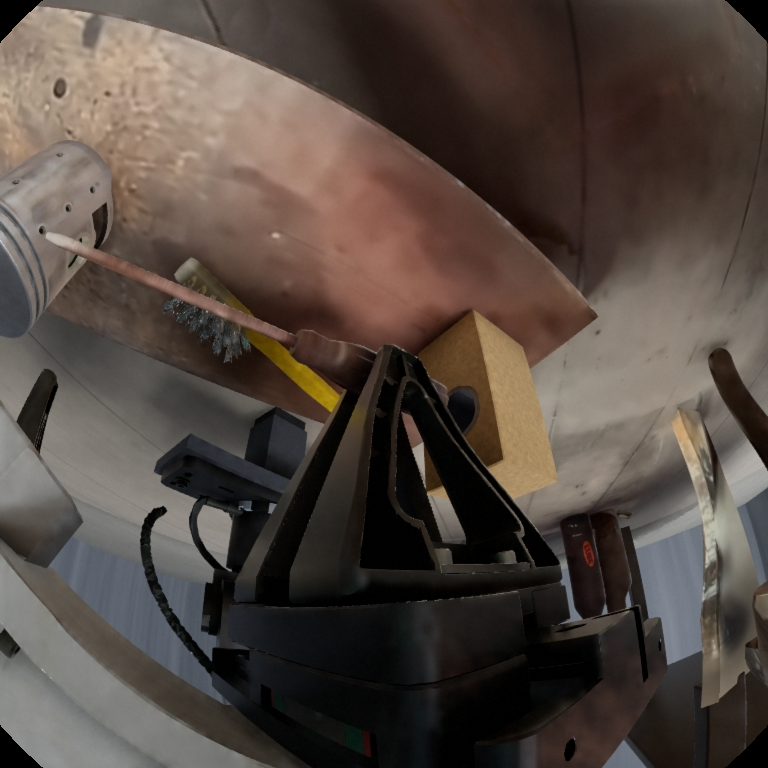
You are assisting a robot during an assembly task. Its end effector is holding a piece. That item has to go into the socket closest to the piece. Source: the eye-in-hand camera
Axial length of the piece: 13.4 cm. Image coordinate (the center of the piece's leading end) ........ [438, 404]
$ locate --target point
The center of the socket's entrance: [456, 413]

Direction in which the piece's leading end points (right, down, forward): [0.80, 0.34, 0.50]
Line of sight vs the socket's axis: 49°
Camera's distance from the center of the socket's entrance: 13.9 cm
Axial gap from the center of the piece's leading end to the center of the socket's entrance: 15 mm
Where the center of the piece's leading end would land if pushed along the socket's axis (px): [466, 417]
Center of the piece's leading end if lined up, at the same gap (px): [428, 400]
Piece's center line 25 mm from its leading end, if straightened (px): [381, 377]
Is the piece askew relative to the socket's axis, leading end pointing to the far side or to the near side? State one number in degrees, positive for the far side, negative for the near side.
1
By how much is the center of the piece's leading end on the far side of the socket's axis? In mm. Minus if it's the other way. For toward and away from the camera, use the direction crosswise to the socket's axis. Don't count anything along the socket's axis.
-6
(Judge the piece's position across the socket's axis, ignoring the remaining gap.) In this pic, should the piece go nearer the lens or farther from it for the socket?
Farther
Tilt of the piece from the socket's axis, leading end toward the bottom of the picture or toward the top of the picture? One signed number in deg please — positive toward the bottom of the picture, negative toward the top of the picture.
-1
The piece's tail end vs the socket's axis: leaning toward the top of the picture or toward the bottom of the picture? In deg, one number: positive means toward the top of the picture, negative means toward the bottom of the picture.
-1
